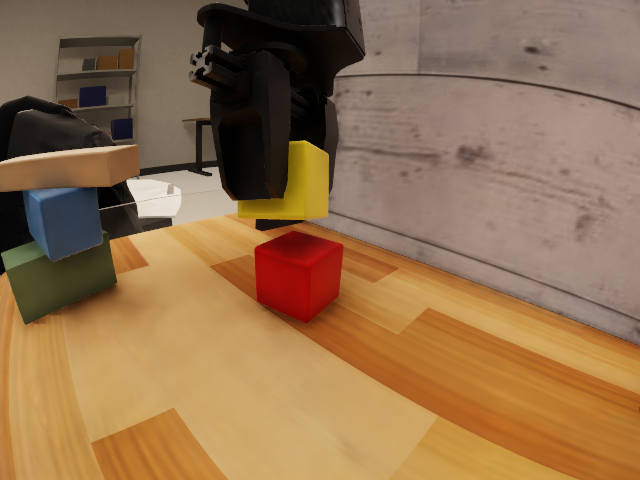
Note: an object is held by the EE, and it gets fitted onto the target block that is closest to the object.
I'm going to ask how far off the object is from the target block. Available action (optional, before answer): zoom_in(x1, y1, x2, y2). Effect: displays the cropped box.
zoom_in(210, 170, 400, 360)
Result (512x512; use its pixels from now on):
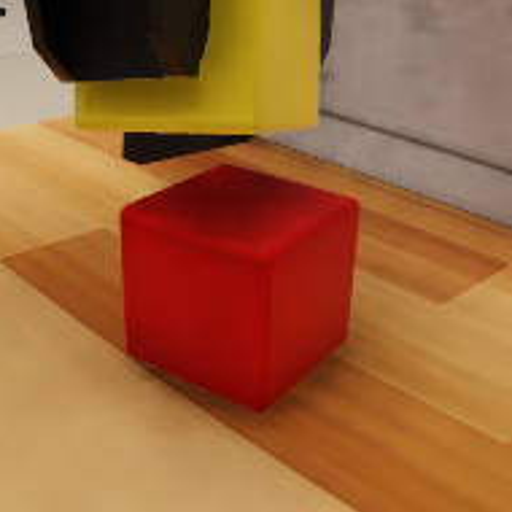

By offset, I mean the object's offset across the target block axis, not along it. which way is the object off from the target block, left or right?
left

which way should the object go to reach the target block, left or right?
right

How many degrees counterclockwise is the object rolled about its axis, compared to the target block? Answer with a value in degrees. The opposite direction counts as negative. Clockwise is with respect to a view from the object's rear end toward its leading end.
+12.8

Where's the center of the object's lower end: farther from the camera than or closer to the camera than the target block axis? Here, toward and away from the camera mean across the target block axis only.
closer

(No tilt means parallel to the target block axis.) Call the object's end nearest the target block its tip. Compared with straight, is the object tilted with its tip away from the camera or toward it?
It's tilted with its tip toward the camera.

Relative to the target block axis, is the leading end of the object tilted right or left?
right

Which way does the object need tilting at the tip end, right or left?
Left

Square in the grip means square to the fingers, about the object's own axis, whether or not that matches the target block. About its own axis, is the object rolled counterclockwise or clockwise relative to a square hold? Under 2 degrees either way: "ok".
counterclockwise
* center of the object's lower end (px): [202, 129]
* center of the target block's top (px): [243, 201]
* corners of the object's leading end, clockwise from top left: [71, 131], [163, 125], [320, 128], [256, 135]
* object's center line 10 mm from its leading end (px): [203, 65]
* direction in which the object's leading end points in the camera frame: [-0.01, 0.99, 0.11]
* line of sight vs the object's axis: 87.9 degrees
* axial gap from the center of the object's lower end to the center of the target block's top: 13 mm
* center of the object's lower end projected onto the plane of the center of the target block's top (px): [201, 204]
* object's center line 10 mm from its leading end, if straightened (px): [204, 67]
